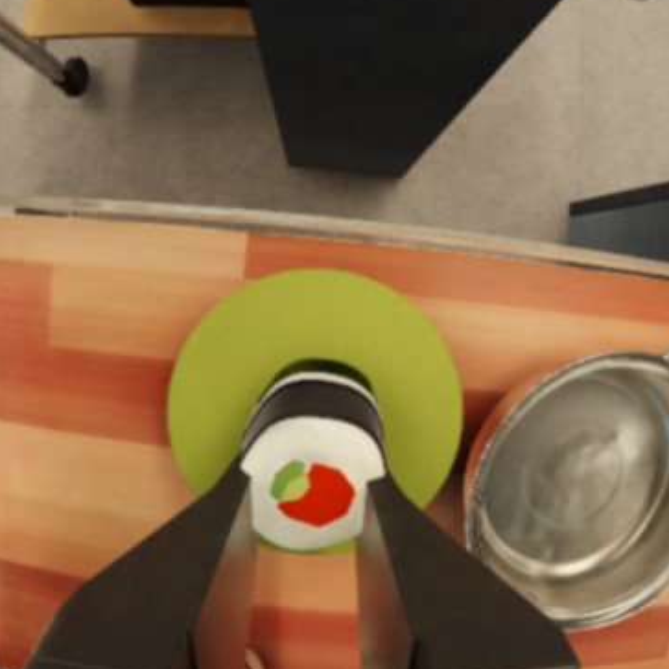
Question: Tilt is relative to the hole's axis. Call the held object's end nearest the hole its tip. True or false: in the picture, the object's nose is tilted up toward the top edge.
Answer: True
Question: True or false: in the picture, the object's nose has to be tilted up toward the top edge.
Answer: False
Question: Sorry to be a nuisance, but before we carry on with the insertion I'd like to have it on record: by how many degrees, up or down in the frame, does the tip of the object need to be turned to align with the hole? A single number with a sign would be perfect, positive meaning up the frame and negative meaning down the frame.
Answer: -10°
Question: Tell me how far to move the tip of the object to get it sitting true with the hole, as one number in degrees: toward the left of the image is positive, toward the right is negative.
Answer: 2°
